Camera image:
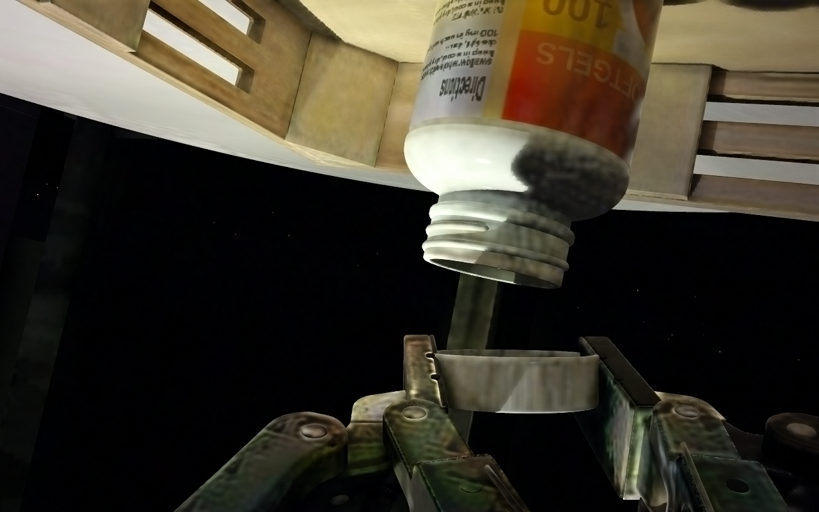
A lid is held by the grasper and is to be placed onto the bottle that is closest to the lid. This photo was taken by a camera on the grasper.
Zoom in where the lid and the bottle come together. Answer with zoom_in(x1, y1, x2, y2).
zoom_in(360, 142, 730, 512)
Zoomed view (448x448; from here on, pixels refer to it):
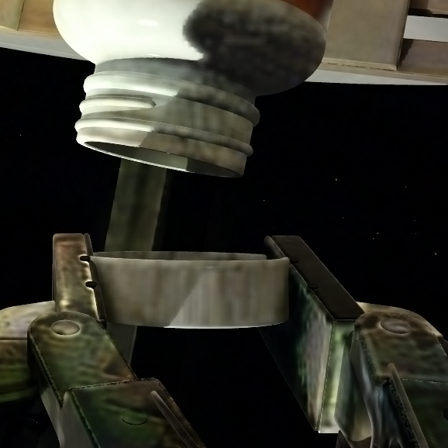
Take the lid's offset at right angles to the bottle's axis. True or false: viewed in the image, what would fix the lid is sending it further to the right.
False
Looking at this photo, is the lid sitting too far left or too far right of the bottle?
It's sitting too far right.
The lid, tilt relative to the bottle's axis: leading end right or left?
Left
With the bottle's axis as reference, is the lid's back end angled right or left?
Right
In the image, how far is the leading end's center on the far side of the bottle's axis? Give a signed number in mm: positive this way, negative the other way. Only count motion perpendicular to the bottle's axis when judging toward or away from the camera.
-5.6
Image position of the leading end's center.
[183, 255]
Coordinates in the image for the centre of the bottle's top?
[158, 159]
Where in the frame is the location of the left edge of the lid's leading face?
[81, 254]
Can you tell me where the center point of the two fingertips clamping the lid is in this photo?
[172, 279]
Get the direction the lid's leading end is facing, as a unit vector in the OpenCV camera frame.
[0.01, -1.00, 0.10]
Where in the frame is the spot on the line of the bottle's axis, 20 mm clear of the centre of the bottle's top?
[138, 255]
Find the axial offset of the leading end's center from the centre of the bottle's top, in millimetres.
18.0 mm
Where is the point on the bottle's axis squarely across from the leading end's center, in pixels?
[140, 245]
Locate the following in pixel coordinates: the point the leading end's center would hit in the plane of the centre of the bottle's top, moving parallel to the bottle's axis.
[201, 165]
